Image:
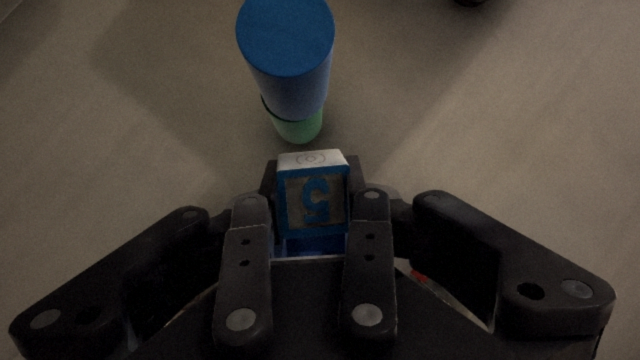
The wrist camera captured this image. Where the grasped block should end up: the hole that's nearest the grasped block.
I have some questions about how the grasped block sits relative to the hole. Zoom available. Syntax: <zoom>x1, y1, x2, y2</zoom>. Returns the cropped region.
<zoom>220, 130, 400, 310</zoom>
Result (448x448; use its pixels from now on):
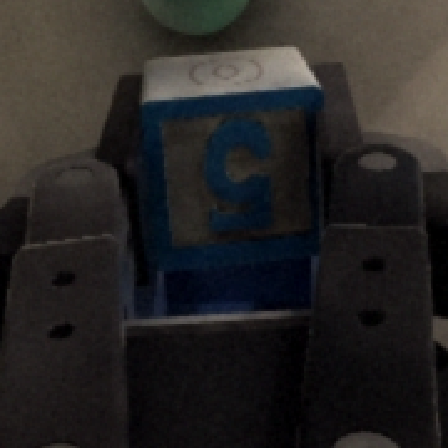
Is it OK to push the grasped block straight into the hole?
No. Swing the grasped block's tail end 2.9° right and 12.7° toward the camera, pivoting on its leading end. Roll it 4.3° clockwise, as seen from its tail end. Shift the grasped block 0.26 cm away from the camera. Then push it straight in.
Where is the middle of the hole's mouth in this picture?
(237, 284)
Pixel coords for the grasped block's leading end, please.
(237, 229)
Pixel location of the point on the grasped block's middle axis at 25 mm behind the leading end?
(226, 97)
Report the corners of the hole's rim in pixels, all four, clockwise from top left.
(161, 237), (312, 233), (326, 340), (150, 345)
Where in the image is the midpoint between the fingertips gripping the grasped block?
(235, 117)
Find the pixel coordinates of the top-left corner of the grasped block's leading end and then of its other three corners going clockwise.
(157, 207), (305, 192), (331, 255), (156, 274)
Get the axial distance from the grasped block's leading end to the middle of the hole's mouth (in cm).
1.49 cm
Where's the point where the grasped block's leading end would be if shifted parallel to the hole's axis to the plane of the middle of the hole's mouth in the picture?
(239, 293)
